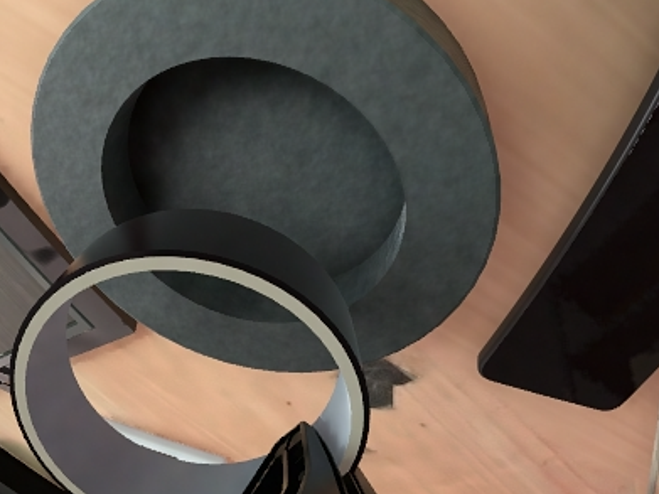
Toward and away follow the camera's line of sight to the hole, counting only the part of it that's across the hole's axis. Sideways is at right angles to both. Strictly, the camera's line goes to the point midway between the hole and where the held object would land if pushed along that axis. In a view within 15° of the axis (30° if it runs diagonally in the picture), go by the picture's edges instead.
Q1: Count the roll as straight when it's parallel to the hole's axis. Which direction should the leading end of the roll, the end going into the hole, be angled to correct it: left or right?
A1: right
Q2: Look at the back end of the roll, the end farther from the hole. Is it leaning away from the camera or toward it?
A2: Toward it
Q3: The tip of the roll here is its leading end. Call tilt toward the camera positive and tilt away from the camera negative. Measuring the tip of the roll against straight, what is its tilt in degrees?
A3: -21.6°
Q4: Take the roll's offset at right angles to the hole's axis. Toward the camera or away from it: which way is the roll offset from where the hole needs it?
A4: Away
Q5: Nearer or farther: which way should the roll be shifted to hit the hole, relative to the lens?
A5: Nearer
